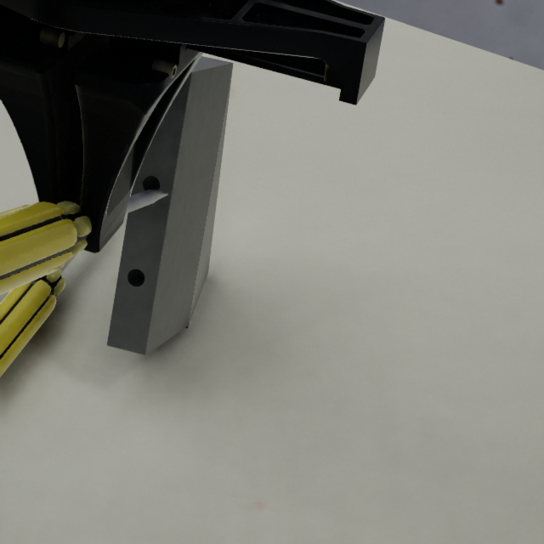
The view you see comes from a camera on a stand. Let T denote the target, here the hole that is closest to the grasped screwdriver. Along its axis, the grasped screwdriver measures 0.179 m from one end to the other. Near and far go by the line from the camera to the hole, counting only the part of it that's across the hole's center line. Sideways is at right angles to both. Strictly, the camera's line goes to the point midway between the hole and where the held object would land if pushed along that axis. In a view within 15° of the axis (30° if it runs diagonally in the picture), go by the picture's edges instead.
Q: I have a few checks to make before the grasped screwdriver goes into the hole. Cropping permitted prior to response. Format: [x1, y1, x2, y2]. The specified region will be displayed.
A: [120, 140, 220, 240]
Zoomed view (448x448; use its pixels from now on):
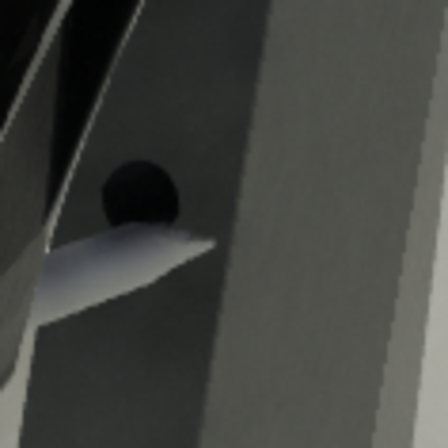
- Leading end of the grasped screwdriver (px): (184, 235)
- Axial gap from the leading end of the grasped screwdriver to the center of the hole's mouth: 8.8 mm
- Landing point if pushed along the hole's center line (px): (219, 220)
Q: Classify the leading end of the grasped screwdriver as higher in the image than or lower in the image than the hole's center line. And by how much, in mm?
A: Lower, 4.0 mm
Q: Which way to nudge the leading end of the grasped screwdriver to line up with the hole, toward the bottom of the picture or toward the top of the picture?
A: Up
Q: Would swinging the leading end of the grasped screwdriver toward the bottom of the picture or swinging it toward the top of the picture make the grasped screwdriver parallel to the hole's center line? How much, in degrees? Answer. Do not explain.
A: Up, 1°
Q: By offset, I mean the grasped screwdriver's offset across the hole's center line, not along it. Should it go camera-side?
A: No.
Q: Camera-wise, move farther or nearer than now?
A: Farther
